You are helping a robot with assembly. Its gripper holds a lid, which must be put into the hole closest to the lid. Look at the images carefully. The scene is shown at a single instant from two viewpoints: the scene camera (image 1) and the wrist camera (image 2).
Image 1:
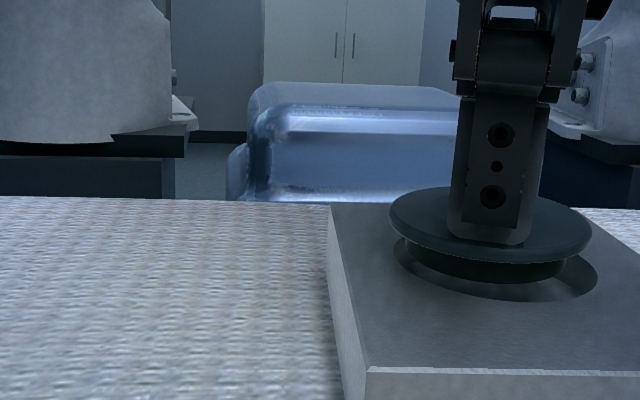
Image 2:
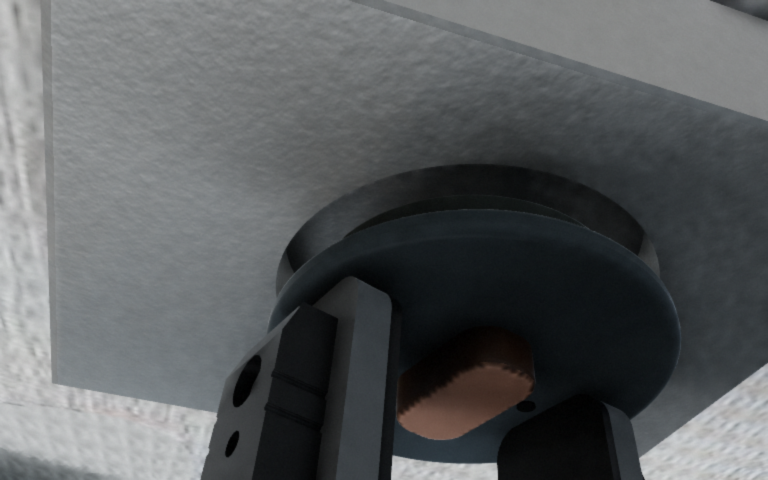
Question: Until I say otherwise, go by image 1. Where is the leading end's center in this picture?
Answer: (483, 251)
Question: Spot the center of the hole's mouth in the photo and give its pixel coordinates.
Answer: (491, 259)
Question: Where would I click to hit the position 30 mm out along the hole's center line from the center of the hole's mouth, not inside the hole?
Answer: (504, 168)
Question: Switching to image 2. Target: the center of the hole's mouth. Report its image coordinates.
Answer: (463, 303)
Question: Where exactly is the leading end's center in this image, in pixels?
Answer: (465, 304)
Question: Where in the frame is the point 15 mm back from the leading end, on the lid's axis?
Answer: (469, 384)
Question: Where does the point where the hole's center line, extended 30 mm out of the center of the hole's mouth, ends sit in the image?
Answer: (472, 475)
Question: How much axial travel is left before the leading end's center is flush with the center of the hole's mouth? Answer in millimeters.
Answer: 3 mm
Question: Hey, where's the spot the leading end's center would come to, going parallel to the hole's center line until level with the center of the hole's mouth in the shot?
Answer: (464, 289)
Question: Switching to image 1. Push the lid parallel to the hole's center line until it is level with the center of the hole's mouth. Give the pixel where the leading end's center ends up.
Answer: (482, 260)
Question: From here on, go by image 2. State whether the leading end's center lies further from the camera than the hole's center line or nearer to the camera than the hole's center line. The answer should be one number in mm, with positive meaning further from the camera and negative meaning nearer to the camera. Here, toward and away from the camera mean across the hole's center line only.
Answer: -4
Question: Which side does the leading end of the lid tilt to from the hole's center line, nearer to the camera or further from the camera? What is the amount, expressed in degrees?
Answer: Further, 1.6 degrees
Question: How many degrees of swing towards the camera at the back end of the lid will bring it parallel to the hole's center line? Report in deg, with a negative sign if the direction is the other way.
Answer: -1.6
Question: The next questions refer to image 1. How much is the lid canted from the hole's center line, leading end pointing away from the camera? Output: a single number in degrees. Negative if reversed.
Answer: 1.5
